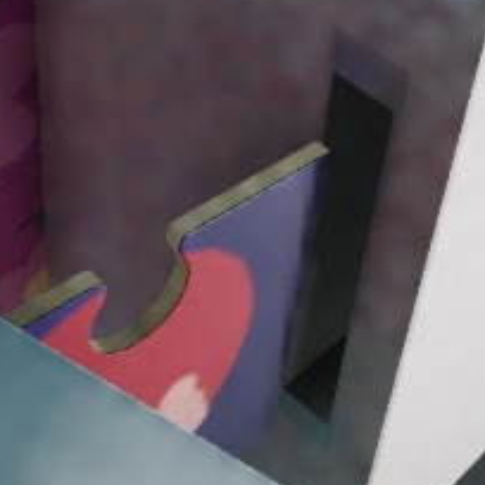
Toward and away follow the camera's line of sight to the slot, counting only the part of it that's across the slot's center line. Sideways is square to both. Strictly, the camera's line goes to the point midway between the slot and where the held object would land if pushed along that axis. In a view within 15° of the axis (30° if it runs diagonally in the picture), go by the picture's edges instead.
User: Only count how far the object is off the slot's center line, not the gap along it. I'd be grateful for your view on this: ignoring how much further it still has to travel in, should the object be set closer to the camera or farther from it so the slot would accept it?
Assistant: closer

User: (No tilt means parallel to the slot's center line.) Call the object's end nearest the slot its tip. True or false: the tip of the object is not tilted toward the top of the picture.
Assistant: True
